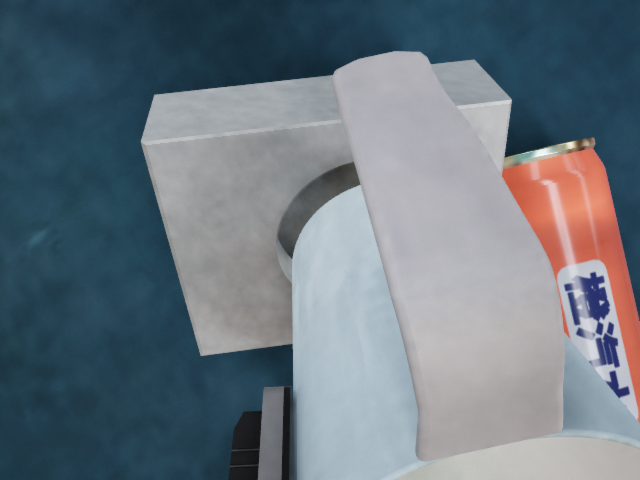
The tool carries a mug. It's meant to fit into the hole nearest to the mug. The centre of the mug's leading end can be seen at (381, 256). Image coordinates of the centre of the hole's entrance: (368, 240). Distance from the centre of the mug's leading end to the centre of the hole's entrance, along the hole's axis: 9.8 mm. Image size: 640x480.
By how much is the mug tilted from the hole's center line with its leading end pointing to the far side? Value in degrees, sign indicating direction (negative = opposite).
+1.0
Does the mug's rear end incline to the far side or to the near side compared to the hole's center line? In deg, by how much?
Near side, 1.0°
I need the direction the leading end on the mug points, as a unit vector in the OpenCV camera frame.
[-0.13, -0.57, 0.81]
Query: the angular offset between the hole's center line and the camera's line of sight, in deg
38.1°
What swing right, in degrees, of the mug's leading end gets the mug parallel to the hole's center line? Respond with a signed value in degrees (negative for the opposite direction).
+1.2
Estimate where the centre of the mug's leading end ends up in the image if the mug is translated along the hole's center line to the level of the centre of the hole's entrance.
(376, 239)
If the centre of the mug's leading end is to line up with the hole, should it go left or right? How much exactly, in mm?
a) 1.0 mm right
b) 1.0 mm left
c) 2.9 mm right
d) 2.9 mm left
d
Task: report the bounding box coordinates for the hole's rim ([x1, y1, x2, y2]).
[276, 159, 458, 308]
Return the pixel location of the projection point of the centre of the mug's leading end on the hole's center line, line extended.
(373, 257)
